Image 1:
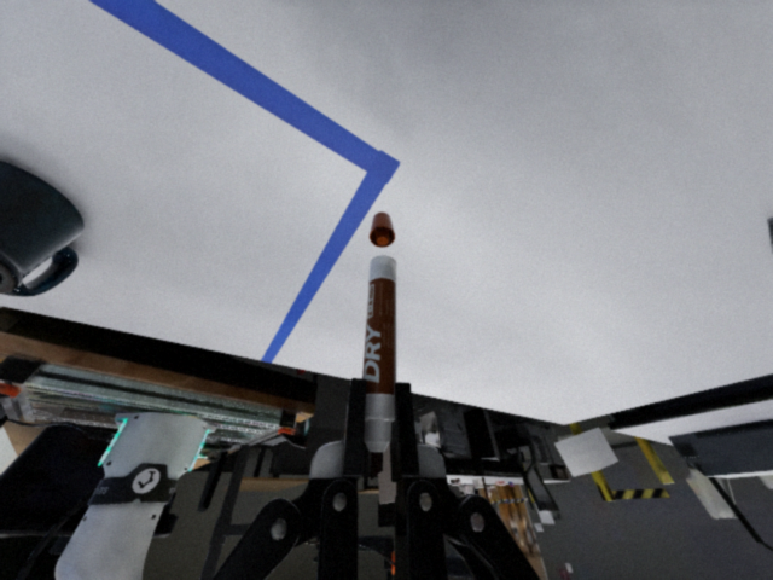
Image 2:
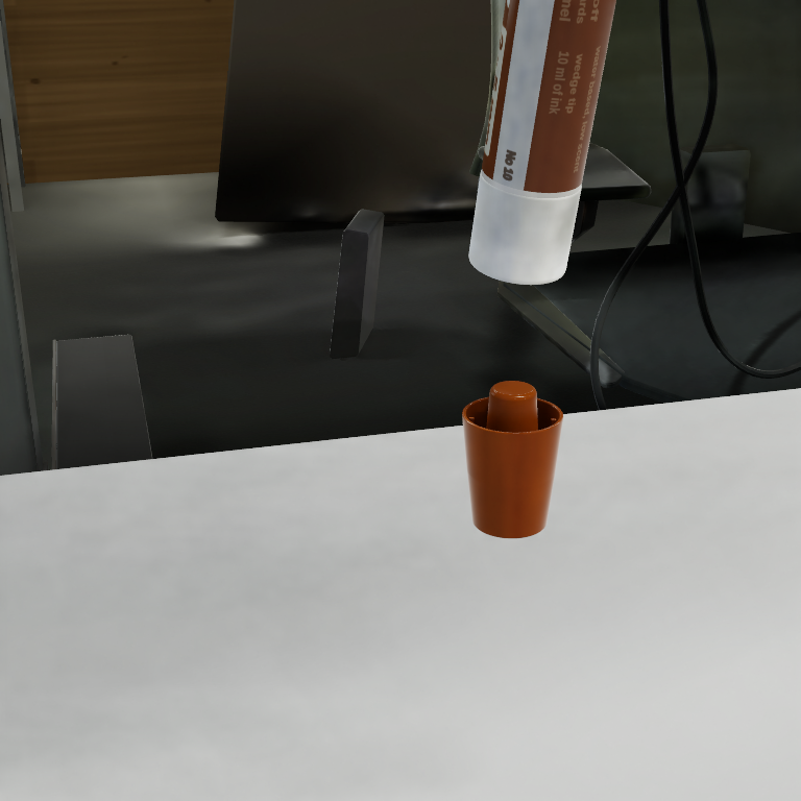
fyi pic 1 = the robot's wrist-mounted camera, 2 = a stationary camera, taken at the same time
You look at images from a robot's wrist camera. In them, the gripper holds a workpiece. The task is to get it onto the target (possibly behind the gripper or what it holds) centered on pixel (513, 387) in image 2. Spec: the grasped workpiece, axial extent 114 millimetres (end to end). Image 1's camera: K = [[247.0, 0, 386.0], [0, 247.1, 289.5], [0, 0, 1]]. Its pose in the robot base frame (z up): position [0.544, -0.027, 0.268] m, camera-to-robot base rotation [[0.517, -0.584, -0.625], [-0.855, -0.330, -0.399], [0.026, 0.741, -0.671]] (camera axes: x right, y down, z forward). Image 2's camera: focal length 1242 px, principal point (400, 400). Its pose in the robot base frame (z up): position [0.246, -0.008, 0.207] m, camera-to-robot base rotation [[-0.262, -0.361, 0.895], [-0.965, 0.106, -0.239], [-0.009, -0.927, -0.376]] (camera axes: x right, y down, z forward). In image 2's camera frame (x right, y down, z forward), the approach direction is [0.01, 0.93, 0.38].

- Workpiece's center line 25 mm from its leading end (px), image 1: (382, 296)
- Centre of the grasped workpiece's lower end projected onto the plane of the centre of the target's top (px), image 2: (513, 387)
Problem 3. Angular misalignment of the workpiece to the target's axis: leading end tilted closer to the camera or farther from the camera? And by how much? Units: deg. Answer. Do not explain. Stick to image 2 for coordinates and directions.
9° farther
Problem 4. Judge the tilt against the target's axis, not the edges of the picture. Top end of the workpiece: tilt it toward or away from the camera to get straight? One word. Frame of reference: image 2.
away
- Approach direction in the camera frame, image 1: [-0.03, -0.74, 0.67]
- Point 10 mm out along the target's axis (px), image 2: (514, 337)
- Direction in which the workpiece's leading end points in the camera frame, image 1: [0.02, -0.86, 0.51]
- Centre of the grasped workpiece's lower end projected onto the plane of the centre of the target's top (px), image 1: (382, 241)
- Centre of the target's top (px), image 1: (382, 241)
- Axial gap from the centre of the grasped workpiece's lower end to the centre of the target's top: 24.1 mm
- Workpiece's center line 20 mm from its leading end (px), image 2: (534, 158)
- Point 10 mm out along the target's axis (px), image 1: (382, 250)
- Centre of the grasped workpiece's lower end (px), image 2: (517, 263)
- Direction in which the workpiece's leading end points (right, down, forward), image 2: [-0.10, 0.85, 0.52]
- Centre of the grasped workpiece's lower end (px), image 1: (383, 263)
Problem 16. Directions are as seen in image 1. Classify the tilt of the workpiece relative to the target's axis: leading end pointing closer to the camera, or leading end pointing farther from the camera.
Closer
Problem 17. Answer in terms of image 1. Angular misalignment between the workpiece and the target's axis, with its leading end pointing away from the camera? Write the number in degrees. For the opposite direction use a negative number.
-11
